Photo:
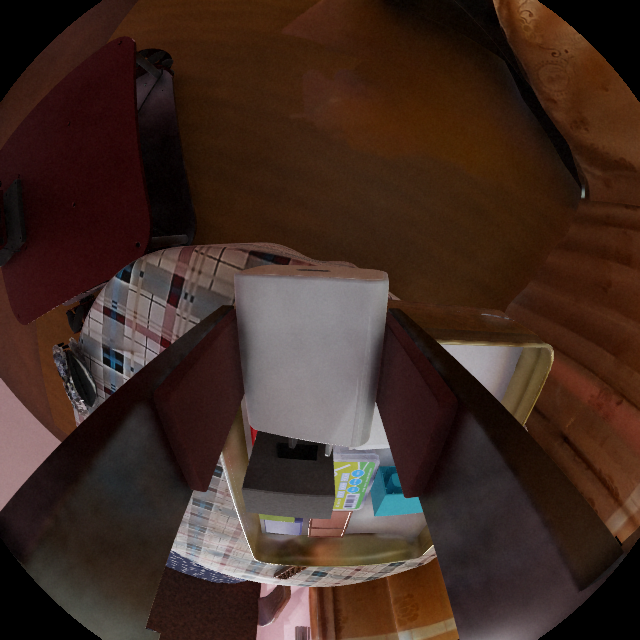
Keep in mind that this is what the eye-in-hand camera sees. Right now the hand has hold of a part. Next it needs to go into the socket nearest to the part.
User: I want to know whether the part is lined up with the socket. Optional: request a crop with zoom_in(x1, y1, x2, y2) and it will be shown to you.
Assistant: zoom_in(180, 270, 410, 500)
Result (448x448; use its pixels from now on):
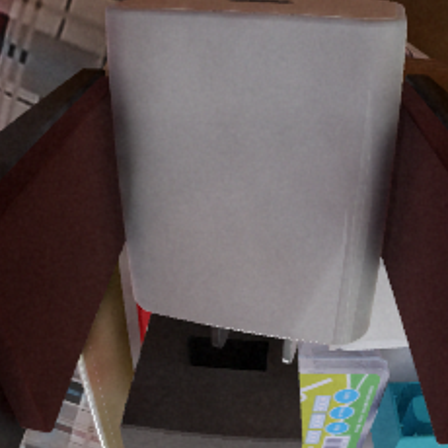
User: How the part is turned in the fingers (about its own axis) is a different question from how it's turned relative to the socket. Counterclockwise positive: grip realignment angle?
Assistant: +15°
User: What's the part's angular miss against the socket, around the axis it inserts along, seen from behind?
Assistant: 15 degrees clockwise
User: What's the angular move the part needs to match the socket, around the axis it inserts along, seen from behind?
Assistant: 15 degrees counterclockwise
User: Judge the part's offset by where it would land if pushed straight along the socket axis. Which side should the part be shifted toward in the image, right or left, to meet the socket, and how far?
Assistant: Left, 5.1 mm
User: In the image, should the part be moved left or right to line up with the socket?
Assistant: Left
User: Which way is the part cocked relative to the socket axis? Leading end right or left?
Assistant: right
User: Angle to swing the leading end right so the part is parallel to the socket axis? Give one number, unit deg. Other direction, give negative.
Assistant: -3
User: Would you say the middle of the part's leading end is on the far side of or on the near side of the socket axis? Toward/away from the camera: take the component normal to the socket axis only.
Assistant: near side
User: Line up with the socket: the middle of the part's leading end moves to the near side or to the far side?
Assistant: far side
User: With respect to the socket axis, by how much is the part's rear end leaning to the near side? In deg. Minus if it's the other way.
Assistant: -1
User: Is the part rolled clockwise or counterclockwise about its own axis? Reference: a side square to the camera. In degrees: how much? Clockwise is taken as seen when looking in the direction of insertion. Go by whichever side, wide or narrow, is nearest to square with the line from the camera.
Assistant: 16 degrees clockwise
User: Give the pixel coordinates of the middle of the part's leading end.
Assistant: (254, 351)
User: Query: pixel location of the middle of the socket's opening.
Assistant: (226, 353)
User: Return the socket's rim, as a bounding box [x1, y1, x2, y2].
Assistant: [181, 335, 268, 371]
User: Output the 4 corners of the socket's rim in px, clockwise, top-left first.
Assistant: (187, 335), (268, 341), (268, 371), (181, 364)
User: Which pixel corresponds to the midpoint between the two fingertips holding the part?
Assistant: (252, 154)
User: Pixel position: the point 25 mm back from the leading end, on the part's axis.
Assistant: (255, 237)
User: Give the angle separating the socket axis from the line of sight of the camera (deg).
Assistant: 43
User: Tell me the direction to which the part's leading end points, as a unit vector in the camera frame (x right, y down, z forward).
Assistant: [-0.02, 0.95, 0.31]
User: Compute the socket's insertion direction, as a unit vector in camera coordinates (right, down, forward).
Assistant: [-0.07, 0.94, 0.32]
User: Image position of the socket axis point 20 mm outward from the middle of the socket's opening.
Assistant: (229, 271)
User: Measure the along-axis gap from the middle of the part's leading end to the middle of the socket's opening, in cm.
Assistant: 0.32
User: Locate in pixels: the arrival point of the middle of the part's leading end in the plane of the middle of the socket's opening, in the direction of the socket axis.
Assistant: (254, 362)
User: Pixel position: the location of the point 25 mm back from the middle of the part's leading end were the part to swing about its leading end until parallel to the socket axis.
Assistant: (264, 239)
